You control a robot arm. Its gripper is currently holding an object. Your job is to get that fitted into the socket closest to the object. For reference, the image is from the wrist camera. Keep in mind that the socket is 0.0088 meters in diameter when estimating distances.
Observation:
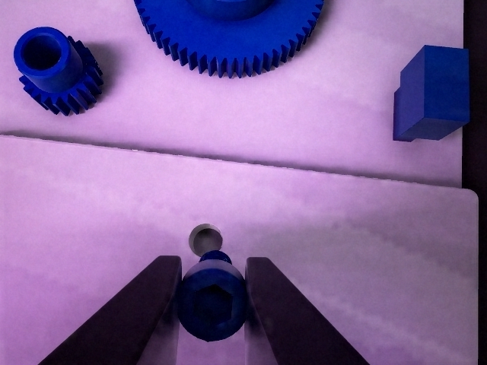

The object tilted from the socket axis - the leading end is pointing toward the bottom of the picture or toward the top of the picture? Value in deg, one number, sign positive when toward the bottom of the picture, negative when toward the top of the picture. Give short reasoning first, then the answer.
Leading end at (215, 266)
20 mm back along its center line: (212, 290)
If it were straight, that would be at (212, 267)
The difference has a component of 23.7 px toward the bottom of the picture
At about 5.33 px/mm, that's 23.7 / 5.33 = 4.4 mm
Its top leans asin(4.4 / 20) = 13° that way, so its leading end points toward the top of the picture
So: -13
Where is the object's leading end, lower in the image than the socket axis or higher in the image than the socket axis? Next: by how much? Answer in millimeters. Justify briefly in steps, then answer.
Leading end at (215, 266), socket at (205, 240)
Gap along the axis ≈ 12.4 mm
Pushed straight in, it lands at (216, 266)
Its miss has a component of 26.5 px toward the bottom of the picture
Scale that way ≈ 3.77 px/mm
Offset = 26.5 / 3.77 = 7.0 mm
So: Lower, 7.0 mm
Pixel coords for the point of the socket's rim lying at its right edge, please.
(222, 240)
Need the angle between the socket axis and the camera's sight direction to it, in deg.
5 degrees
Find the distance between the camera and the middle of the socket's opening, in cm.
11.7 cm
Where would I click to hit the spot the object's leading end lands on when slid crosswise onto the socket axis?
(203, 237)
